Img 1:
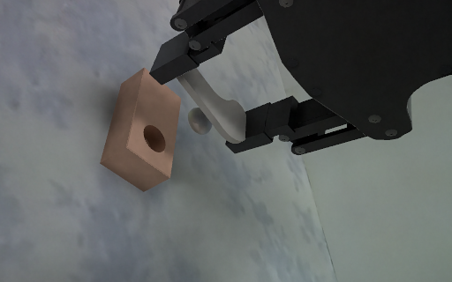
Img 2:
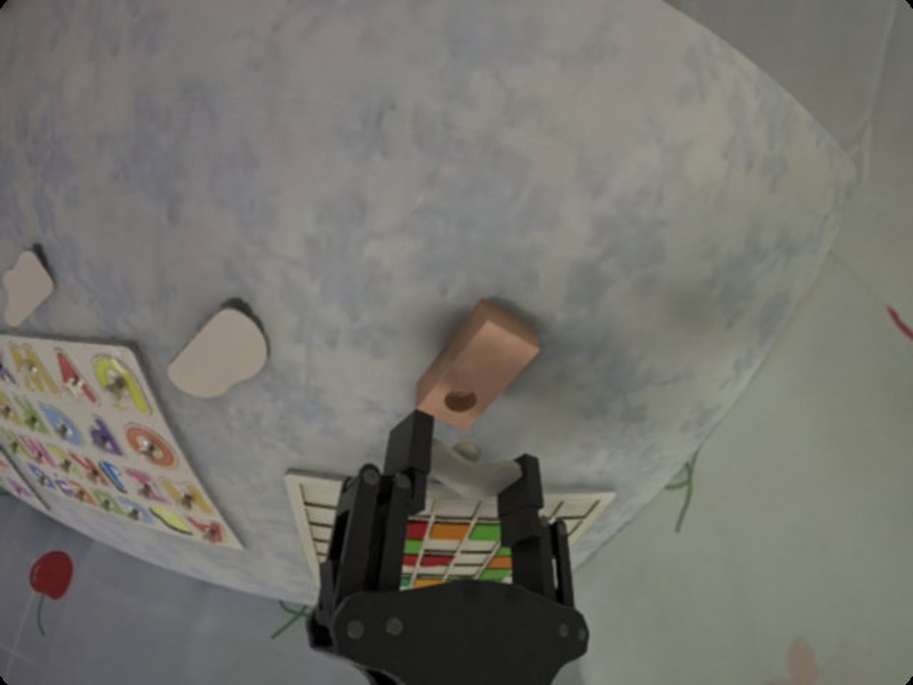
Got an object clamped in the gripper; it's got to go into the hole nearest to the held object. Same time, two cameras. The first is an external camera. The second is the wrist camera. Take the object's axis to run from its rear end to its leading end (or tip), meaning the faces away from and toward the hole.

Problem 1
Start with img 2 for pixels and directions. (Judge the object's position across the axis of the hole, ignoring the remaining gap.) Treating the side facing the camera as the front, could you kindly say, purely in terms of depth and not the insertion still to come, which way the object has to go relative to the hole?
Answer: Toward the front
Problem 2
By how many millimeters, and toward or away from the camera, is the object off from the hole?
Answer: 3.8 mm away from the camera.
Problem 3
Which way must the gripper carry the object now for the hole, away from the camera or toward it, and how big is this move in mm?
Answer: Toward the camera, 3.8 mm.
